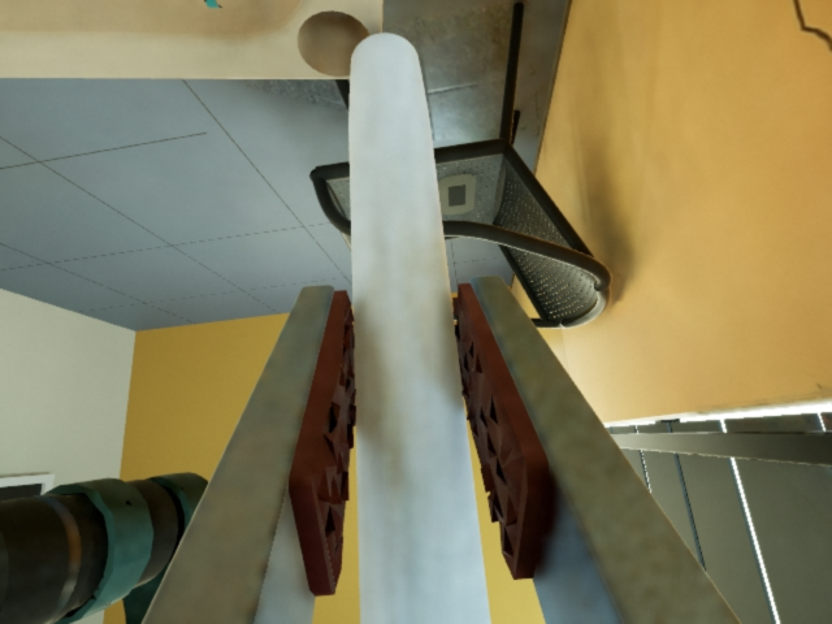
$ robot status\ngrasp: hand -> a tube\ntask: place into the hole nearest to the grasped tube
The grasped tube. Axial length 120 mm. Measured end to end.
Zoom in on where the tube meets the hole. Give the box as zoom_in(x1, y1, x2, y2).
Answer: zoom_in(160, 0, 550, 390)
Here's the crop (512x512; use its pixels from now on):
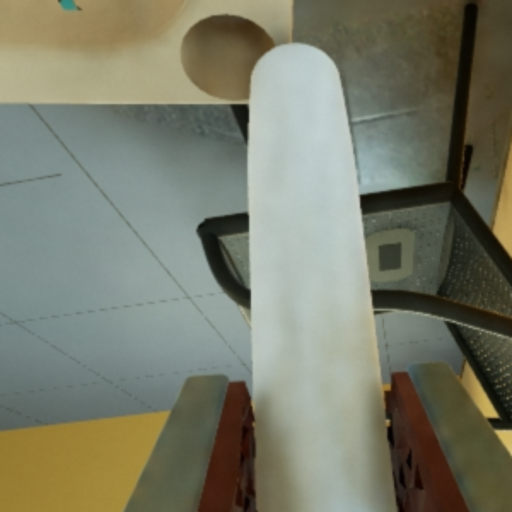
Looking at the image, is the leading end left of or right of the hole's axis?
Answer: right
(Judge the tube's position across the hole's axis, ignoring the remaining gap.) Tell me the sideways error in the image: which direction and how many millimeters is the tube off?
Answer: Right, 11 mm
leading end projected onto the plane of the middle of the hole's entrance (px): (294, 67)
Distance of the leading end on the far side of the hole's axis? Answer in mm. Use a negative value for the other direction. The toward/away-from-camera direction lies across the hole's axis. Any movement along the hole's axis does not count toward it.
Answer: 1
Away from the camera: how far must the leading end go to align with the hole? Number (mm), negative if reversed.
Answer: -1
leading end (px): (295, 83)
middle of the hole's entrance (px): (230, 60)
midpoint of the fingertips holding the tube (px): (321, 431)
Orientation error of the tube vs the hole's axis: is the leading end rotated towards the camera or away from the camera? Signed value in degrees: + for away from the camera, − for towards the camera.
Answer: 4
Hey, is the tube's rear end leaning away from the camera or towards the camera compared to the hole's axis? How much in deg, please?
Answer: 4° towards
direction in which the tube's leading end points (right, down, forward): [-0.08, -0.93, 0.35]
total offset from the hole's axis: 11 mm
